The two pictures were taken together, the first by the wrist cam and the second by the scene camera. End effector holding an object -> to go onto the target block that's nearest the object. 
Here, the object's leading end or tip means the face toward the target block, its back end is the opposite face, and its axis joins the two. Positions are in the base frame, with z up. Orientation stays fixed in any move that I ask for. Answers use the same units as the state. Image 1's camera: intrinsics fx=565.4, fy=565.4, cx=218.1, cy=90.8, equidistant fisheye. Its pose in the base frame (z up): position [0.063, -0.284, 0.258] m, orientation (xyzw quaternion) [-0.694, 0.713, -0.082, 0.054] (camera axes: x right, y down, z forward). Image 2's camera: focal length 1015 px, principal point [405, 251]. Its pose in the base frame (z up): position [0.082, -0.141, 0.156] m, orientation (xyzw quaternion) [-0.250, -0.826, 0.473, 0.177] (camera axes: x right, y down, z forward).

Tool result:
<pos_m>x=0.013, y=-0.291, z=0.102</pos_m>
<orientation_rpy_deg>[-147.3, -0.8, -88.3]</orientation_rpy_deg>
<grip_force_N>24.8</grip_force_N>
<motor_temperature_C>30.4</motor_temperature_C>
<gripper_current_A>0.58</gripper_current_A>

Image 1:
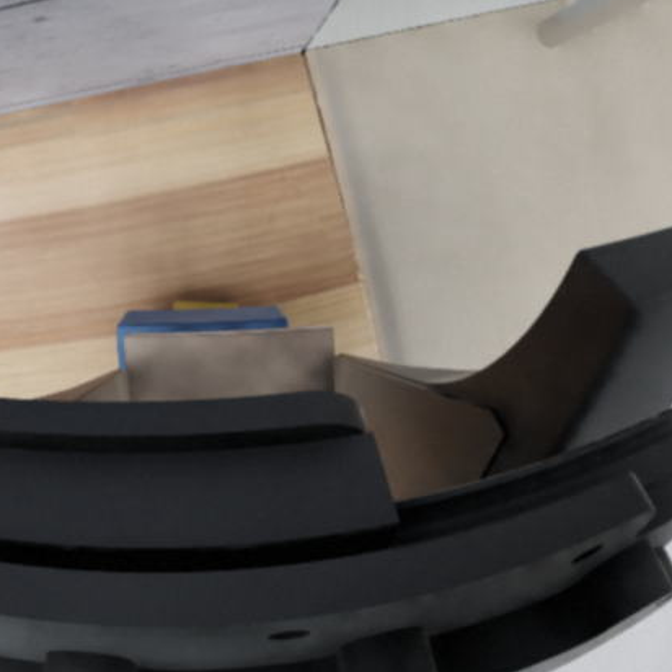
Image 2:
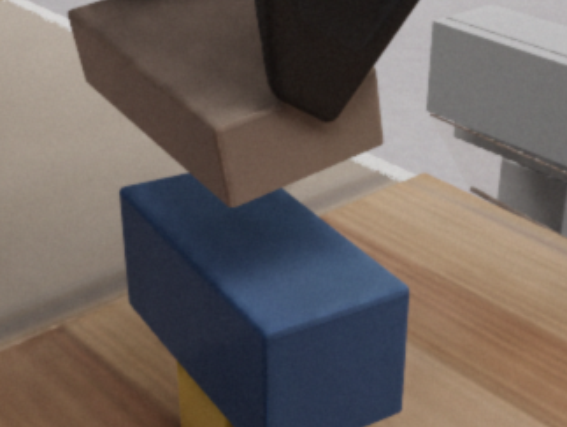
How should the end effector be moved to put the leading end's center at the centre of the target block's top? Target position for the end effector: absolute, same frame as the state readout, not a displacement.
x=0.011, y=-0.283, z=0.081
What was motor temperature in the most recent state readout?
30.4 C
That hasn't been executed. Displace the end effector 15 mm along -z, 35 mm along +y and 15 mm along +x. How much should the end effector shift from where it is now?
x=0.015, y=0.035, z=-0.015
